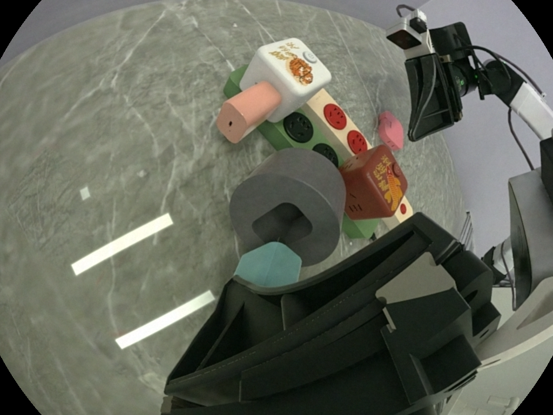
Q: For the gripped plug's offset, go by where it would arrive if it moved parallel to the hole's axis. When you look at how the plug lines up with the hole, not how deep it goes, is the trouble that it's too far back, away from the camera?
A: Yes
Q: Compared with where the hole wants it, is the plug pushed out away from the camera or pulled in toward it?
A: Pushed out
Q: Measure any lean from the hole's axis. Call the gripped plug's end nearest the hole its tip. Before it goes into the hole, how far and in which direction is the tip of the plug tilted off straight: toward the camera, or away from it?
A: 4° toward the camera
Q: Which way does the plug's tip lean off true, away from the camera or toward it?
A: Toward
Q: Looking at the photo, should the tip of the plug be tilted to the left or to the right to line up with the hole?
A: To the right.
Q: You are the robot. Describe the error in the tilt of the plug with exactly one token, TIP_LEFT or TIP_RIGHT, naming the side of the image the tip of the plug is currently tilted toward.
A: TIP_LEFT
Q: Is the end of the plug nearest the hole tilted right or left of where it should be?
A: left
